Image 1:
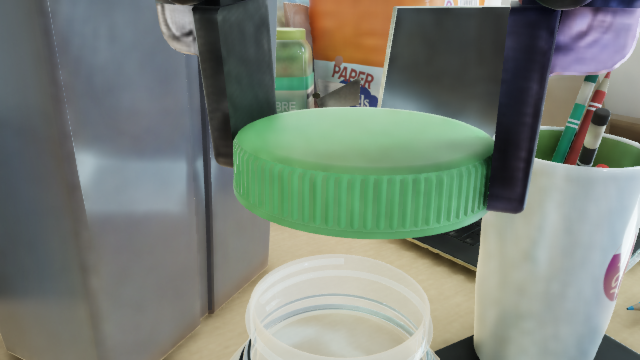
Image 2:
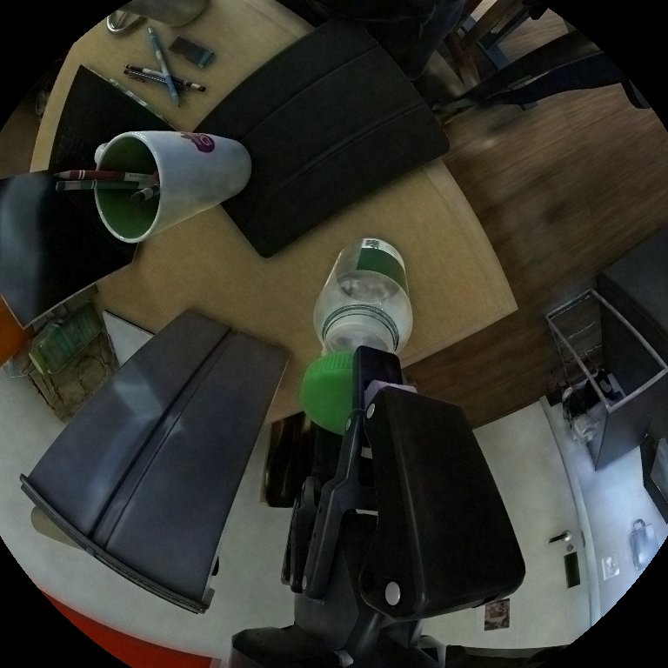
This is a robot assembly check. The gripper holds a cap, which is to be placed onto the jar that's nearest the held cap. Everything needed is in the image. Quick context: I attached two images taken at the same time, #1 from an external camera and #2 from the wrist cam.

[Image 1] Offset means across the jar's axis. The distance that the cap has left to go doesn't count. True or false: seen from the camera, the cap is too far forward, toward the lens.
True
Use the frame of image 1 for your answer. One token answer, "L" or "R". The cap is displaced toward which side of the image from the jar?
R
